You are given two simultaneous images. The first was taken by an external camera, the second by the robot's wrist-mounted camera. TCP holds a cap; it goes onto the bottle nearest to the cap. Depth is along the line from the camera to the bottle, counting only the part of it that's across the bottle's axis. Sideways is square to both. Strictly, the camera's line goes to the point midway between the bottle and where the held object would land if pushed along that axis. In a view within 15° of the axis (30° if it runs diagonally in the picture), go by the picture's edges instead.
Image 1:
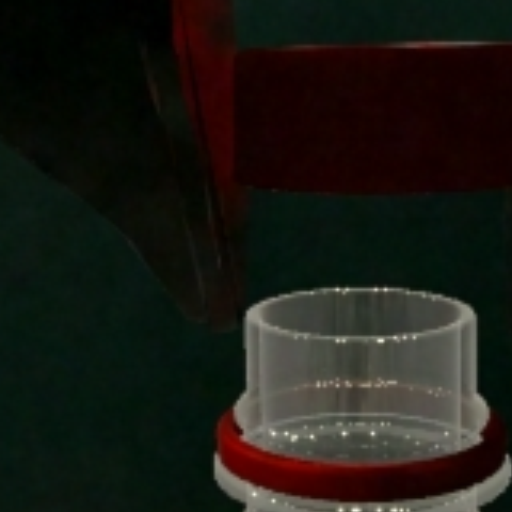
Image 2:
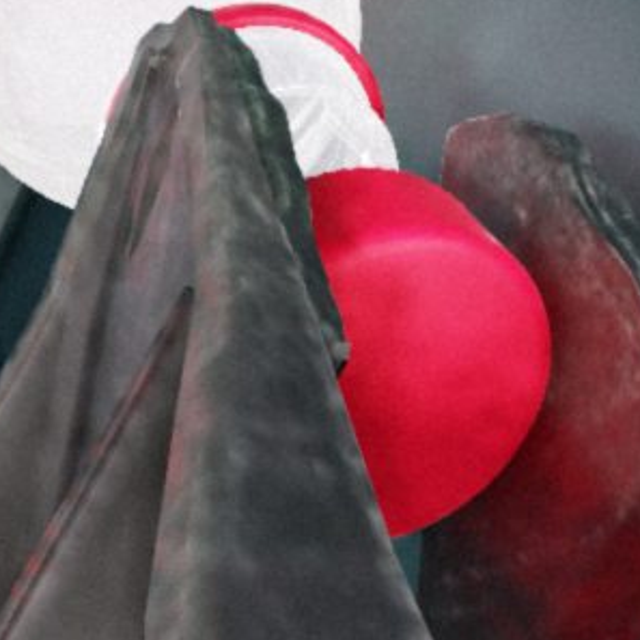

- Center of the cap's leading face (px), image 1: (386, 176)
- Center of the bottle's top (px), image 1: (359, 311)
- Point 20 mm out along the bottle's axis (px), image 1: (357, 126)
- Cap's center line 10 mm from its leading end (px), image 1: (385, 78)
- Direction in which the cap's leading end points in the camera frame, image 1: [0.03, 0.99, 0.14]
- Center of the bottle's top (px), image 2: (287, 196)
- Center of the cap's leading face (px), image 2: (341, 322)
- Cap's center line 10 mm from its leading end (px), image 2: (381, 376)
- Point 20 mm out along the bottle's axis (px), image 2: (356, 289)
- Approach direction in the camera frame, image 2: [-0.37, -0.35, 0.86]
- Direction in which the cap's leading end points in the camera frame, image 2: [-0.38, -0.33, 0.86]
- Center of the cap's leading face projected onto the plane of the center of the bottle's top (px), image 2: (290, 249)
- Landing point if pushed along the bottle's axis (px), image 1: (387, 322)

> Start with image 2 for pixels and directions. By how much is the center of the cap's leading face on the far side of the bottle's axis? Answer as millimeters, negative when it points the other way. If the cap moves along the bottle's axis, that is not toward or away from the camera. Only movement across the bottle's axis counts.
5.4

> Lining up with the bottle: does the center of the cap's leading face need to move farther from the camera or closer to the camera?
Closer

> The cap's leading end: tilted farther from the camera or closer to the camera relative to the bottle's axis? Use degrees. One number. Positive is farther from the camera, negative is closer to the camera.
1
